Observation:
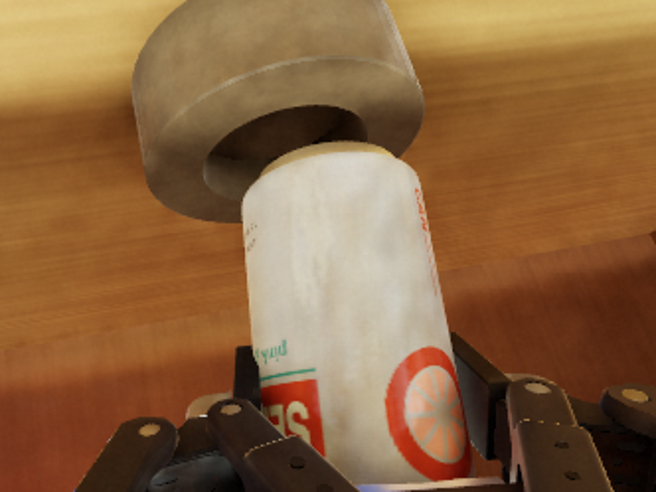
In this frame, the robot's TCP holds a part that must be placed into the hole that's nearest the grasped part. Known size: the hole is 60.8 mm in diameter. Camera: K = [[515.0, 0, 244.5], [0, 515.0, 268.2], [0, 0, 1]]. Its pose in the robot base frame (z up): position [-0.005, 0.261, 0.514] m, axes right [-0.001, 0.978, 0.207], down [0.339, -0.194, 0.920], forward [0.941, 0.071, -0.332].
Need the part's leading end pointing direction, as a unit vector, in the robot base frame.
[-0.04, 0.14, -0.99]
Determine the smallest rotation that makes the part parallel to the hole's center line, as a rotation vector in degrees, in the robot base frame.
[-8, -2, 0]
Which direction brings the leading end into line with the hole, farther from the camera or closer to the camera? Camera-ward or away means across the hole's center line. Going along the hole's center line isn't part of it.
Farther
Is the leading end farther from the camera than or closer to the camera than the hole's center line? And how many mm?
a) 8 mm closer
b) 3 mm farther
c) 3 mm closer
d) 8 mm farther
a
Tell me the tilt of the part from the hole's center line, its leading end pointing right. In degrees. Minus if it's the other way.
8
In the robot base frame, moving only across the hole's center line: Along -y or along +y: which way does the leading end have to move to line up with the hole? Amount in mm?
-y, 9 mm
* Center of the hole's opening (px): (285, 160)
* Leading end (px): (325, 177)
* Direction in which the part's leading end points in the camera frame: [-0.07, -0.95, 0.30]
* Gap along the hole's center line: 15 mm
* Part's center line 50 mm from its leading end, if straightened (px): (368, 319)
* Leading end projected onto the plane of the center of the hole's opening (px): (314, 138)
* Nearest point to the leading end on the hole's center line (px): (295, 197)
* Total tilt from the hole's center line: 8°
